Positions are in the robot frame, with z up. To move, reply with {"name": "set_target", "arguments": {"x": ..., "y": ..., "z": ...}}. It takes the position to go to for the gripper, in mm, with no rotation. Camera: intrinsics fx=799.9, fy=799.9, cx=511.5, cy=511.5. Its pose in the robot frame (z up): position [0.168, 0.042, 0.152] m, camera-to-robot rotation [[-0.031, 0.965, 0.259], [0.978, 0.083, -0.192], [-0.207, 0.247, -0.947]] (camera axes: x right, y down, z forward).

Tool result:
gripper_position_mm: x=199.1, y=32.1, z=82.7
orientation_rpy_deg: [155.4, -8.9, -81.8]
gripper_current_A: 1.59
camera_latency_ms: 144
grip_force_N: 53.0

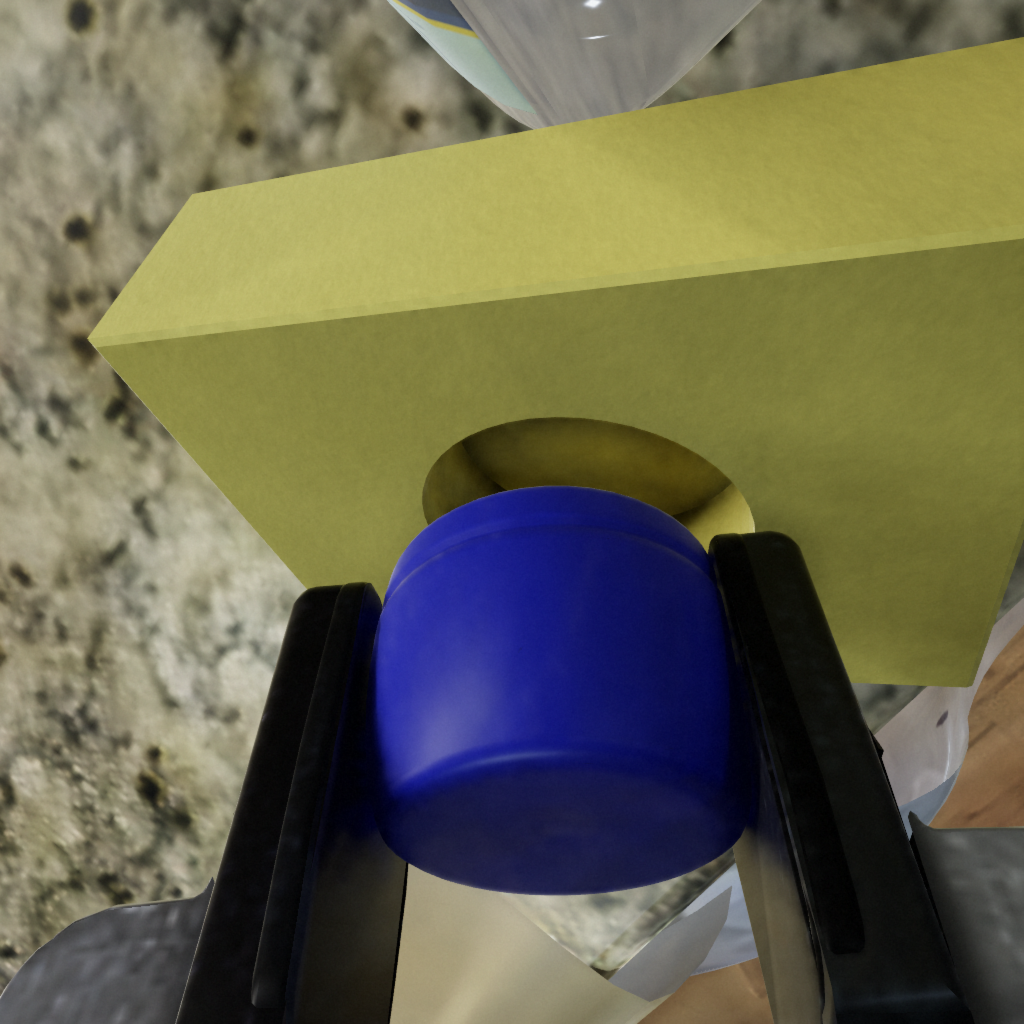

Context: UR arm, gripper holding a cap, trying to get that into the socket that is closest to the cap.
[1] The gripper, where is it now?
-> x=199.1, y=32.1, z=82.7
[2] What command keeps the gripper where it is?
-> {"name": "set_target", "arguments": {"x": 199.1, "y": 32.1, "z": 82.7}}
